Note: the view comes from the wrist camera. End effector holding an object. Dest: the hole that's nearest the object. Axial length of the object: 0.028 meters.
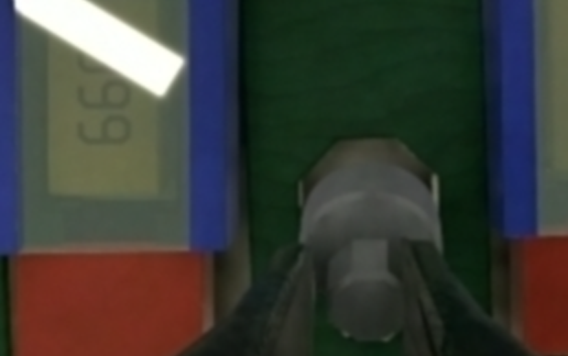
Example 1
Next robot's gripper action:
Tilt the object's tail end 3° right and 24° up in the image, pivoting on its leading end. Then slide it straight in.
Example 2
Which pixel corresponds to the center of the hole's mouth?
(369, 208)
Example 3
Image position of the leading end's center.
(370, 219)
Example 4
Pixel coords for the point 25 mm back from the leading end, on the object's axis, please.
(369, 299)
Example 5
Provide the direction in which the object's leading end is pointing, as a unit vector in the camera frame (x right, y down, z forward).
[-0.02, -0.42, 0.91]
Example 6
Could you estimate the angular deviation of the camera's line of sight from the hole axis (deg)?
8°
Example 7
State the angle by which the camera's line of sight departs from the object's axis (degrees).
32°
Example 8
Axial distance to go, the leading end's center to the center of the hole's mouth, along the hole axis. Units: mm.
Hard to tell from nearly end-on: roughly 10 to 29 mm. A look from the side would help.
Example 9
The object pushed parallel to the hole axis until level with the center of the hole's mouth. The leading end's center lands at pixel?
(368, 209)
